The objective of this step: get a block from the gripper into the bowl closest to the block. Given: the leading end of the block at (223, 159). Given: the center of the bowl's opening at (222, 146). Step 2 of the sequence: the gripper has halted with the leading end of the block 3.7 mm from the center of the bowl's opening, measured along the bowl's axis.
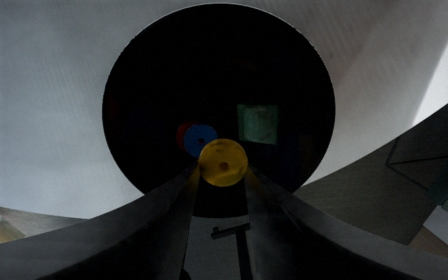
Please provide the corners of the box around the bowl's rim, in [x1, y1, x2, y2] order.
[105, 7, 333, 217]
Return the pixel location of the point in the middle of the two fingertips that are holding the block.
(221, 165)
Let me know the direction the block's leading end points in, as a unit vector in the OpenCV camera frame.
[-0.04, -0.36, 0.93]
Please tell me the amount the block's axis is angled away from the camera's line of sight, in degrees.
28
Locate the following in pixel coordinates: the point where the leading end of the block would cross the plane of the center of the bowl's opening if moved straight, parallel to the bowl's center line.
(222, 157)
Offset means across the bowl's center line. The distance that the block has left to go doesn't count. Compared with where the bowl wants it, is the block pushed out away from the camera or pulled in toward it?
Pushed out
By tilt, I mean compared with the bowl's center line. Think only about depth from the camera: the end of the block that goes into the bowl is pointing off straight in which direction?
Away from the camera
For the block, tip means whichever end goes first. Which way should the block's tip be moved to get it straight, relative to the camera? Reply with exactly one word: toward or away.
toward
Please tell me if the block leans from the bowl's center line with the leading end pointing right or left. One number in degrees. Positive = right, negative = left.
0
